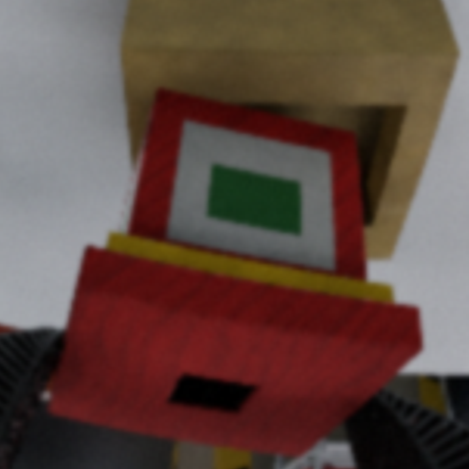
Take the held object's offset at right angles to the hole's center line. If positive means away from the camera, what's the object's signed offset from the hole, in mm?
-2 mm
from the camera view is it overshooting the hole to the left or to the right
to the left
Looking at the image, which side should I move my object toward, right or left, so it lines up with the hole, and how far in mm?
Right, 18 mm
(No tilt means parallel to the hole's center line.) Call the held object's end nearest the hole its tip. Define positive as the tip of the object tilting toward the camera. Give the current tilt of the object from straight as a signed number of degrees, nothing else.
-2
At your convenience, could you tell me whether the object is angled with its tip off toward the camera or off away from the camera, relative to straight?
Away
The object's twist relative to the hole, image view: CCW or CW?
CW
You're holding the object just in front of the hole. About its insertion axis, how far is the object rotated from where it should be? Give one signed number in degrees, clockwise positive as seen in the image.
+14°
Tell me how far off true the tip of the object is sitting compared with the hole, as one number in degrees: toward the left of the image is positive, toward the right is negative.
-2°
